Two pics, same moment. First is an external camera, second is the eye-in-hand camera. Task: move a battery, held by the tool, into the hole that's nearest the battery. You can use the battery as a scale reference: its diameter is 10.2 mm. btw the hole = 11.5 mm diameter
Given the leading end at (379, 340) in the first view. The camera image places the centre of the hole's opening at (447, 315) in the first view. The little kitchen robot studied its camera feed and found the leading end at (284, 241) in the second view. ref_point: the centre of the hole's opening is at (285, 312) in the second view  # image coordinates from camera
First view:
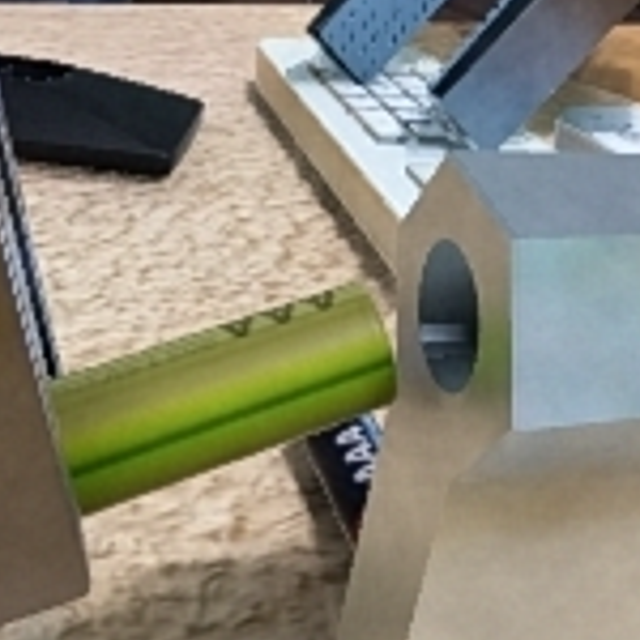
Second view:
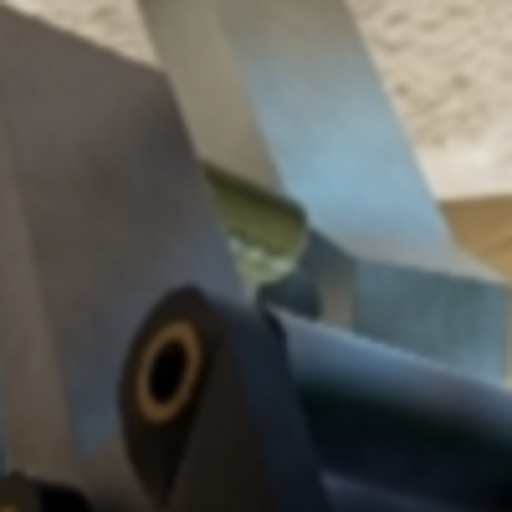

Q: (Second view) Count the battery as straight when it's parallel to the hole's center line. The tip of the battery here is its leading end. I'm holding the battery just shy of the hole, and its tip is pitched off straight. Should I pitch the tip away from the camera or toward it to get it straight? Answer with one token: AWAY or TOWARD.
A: AWAY
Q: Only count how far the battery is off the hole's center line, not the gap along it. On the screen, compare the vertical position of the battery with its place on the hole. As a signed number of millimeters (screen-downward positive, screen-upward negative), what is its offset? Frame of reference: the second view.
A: -8.4 mm
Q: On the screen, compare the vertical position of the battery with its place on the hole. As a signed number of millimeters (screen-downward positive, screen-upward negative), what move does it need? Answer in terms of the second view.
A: +8.4 mm
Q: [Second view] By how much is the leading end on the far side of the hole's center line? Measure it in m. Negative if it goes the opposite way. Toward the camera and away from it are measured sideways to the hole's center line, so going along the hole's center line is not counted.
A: -0.0005
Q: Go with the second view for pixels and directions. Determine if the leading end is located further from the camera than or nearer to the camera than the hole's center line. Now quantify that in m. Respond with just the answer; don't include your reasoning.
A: Nearer, 0.0005 m
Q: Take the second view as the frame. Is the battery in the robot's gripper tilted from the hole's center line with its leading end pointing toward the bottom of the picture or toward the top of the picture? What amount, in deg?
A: Down, 10.8°
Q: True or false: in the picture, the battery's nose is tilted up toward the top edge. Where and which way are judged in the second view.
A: False
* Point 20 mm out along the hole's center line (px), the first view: (179, 330)
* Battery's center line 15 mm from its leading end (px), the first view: (197, 402)
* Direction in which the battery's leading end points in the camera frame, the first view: [0.91, -0.24, 0.33]
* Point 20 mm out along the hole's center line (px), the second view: (161, 295)
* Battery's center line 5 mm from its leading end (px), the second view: (251, 227)
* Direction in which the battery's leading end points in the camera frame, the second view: [0.80, 0.36, 0.47]
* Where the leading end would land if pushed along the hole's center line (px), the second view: (299, 243)
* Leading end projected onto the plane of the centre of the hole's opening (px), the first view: (408, 338)
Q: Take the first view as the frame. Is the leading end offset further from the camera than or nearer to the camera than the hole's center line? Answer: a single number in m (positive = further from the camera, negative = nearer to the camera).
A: 0.0083
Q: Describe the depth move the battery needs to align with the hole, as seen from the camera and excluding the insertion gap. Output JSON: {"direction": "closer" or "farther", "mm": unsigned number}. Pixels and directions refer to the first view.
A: {"direction": "closer", "mm": 8.3}
